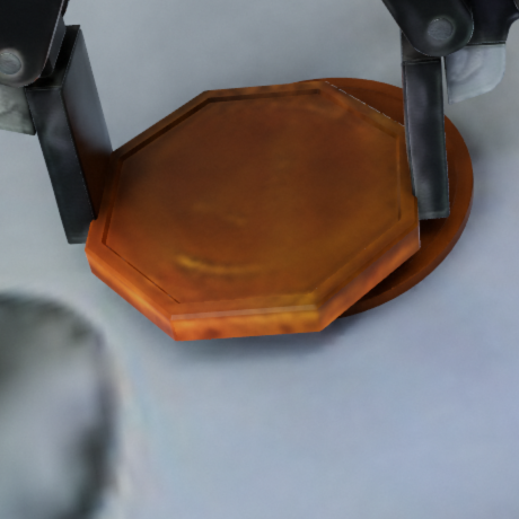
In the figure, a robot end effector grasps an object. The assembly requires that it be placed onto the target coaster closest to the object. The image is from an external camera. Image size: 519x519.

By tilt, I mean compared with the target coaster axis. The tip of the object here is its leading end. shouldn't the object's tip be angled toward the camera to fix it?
no
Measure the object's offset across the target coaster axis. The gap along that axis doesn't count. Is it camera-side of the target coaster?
Yes.
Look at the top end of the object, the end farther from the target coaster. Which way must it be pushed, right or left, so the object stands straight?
Left
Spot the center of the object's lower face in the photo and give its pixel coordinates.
(259, 214)
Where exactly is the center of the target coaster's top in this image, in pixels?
(313, 184)
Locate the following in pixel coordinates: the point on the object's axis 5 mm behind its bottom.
(256, 195)
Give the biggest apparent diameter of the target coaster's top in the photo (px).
319
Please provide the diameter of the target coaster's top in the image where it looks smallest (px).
227
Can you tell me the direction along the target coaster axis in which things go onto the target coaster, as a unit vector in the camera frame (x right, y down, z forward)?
[0.13, 0.68, 0.72]
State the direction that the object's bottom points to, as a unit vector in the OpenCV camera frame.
[0.08, 0.74, 0.67]
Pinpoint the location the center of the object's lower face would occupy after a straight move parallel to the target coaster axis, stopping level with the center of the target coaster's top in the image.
(267, 240)
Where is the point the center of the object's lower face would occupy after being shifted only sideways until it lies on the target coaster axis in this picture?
(307, 157)
